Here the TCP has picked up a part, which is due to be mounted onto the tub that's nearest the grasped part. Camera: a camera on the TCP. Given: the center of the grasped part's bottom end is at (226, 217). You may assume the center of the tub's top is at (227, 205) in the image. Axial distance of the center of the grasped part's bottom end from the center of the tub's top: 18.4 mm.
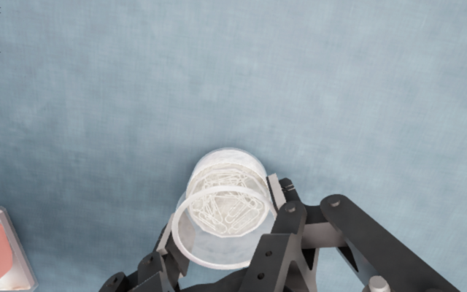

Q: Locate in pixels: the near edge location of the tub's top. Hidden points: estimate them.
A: (230, 168)
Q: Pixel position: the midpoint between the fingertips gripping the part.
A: (228, 206)
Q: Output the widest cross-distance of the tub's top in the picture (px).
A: 80 px
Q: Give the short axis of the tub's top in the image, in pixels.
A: 68 px
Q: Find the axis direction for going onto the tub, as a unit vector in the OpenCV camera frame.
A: [0.02, -0.32, 0.95]
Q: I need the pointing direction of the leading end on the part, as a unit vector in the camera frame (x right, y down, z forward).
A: [-0.04, -0.42, 0.91]
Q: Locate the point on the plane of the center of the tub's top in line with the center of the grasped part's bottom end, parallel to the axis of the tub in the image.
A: (228, 200)
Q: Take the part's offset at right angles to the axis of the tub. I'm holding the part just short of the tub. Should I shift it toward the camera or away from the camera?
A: I should shift it away from the camera.
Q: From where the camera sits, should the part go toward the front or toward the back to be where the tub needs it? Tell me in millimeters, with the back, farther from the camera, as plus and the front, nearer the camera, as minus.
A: +3 mm
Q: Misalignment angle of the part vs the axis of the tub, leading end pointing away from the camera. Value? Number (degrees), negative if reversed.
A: -6
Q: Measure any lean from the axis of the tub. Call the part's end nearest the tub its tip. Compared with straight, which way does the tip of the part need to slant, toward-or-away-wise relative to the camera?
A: Away from the camera
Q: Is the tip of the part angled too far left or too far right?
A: Too far left
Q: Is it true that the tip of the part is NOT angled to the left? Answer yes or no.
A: no
